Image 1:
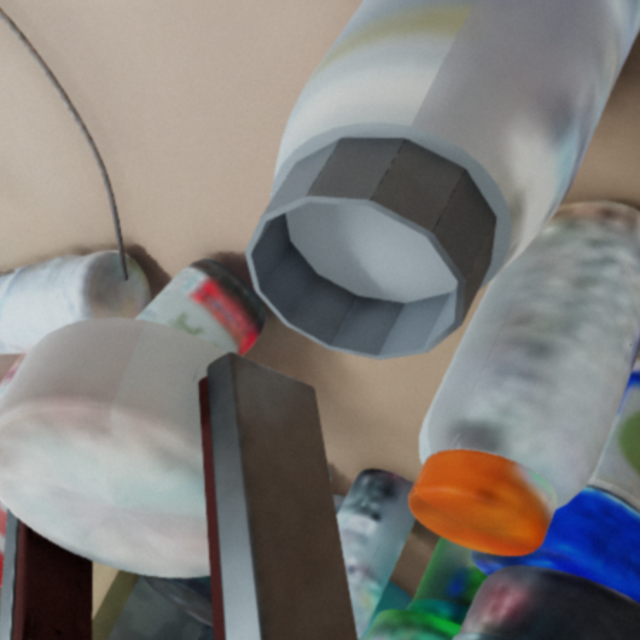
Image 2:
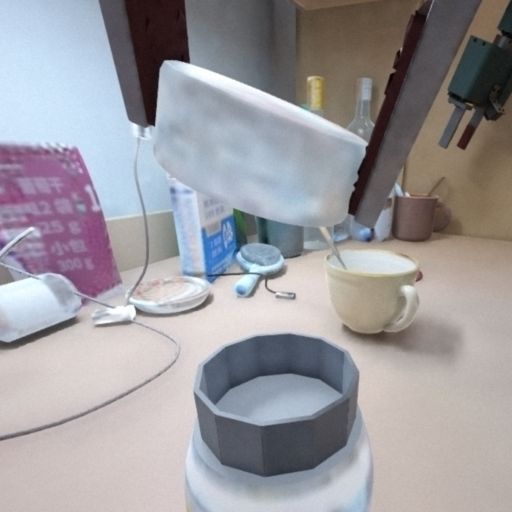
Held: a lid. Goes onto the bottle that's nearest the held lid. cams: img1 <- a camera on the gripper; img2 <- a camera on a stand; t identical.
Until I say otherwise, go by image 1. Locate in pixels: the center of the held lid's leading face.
(145, 420)
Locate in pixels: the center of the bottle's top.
(346, 286)
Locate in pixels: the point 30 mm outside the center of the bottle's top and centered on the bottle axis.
(282, 400)
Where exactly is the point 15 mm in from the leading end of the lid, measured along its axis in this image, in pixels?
(123, 483)
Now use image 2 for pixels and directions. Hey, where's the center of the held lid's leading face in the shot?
(258, 184)
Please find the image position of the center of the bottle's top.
(278, 369)
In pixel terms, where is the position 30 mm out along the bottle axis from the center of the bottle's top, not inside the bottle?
(274, 266)
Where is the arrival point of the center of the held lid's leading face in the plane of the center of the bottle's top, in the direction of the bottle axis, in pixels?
(266, 335)
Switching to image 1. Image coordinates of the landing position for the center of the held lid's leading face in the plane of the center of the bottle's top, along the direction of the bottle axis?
(256, 245)
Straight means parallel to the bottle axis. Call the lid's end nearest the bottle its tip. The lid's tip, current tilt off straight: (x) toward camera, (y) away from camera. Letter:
y
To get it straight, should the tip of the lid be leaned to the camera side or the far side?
Lean it 17° to the camera side.
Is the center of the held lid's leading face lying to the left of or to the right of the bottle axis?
left
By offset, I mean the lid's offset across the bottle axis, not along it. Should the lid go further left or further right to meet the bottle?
right
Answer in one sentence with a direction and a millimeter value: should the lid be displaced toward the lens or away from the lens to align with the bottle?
It should be displaced 1.8 mm toward the lens.
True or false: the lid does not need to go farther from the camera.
True
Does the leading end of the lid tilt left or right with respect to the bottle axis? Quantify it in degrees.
left, 11°
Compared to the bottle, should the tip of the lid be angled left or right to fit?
Right.
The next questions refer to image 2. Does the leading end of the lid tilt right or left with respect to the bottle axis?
left
